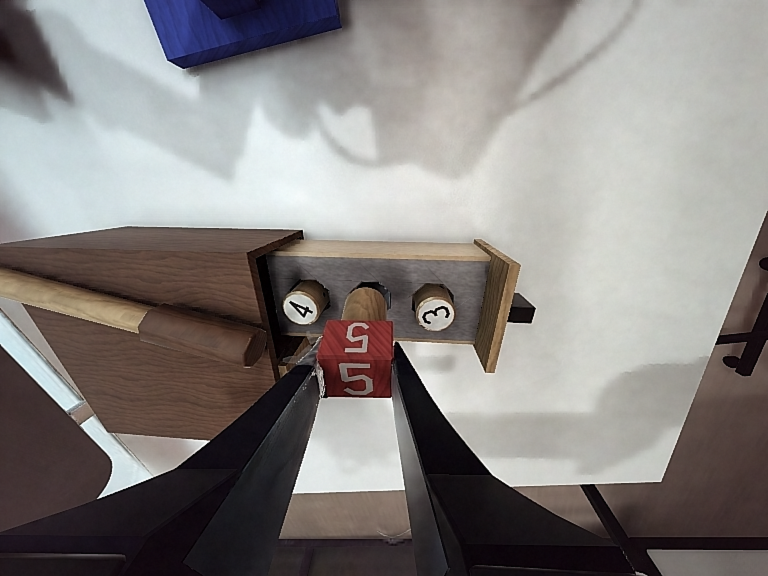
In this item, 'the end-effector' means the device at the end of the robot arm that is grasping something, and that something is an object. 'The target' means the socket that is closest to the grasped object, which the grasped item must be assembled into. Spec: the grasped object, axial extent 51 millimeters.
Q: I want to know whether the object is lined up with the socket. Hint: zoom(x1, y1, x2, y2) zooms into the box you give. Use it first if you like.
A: zoom(240, 220, 470, 450)
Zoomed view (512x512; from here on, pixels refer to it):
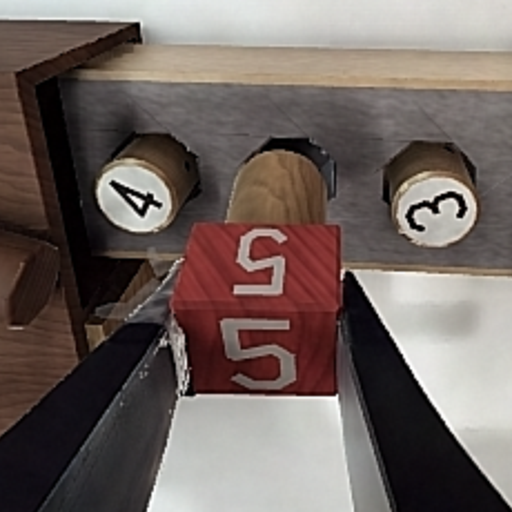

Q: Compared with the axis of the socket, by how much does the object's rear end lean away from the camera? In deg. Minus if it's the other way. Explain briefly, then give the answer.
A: Leading end at x=281, y=181
50 mm back along its center line: x=261, y=351
If it were straight, that would be at x=241, y=305
The difference has a component of 45.2 px further from the camera
At about 4.23 px/mm, that's 45.2 / 4.23 = 10.7 mm
Its rear end leans asin(10.7 / 50) = 12° that way, so its leading end points nearer to the camera
Final answer: 12

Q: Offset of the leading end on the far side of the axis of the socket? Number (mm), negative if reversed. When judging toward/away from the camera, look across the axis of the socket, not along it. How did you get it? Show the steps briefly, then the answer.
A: Leading end at x=281, y=181, socket at x=290, y=178
Gap along the axis ≈ 26.4 mm
Pushed straight in, it lands at x=293, y=144
Its miss has a component of 33.9 px nearer to the camera
Scale that way ≈ 2.86 px/mm
Offset = 33.9 / 2.86 = 11.9 mm
Final answer: -11.9

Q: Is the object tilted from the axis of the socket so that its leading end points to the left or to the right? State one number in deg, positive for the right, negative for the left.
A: -7
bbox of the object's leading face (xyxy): [240, 147, 323, 211]
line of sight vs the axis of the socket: 27°
